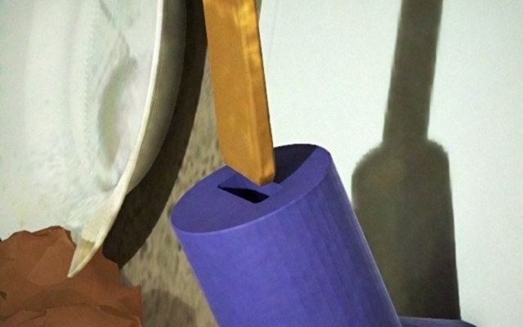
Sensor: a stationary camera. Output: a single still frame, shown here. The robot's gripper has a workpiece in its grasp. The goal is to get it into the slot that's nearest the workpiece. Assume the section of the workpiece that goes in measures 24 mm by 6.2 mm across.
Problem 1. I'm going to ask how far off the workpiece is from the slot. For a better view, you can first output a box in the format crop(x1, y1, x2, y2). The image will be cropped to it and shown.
crop(40, 0, 350, 310)
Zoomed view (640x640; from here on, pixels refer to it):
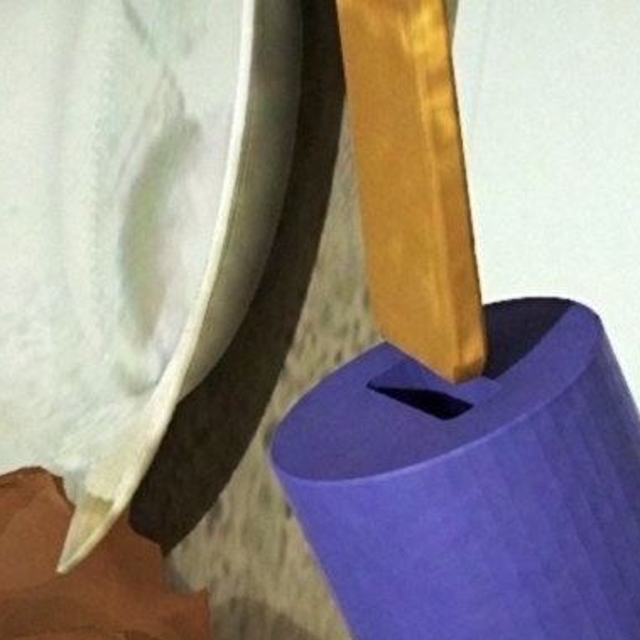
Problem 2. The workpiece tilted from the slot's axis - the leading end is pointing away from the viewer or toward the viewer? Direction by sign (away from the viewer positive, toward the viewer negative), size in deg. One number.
+6
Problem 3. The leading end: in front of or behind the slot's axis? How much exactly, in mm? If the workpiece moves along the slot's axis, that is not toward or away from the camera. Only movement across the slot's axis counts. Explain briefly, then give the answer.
Leading end at (431, 357), slot at (433, 385)
Gap along the axis ≈ 4.5 mm
Pushed straight in, it lands at (444, 384)
Its miss has a component of 3.6 px toward the viewer
Scale that way ≈ 2.6 px/mm
Offset = 3.6 / 2.6 = 1.4 mm
=> in front, 1.4 mm
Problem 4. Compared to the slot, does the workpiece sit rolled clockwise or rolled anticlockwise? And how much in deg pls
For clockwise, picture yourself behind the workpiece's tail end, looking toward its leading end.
anticlockwise, 1°
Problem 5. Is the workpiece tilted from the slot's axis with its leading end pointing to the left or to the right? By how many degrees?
left, 15°
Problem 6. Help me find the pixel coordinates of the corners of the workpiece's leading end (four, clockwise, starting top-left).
(375, 338), (412, 326), (490, 376), (452, 390)
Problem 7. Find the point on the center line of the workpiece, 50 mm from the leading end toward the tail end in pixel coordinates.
(390, 18)
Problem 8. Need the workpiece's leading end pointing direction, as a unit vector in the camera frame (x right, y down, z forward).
[0.11, 0.90, 0.43]
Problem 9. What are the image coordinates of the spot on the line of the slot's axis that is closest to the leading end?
(421, 358)
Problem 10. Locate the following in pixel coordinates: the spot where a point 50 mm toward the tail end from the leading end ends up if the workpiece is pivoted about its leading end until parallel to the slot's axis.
(290, 35)
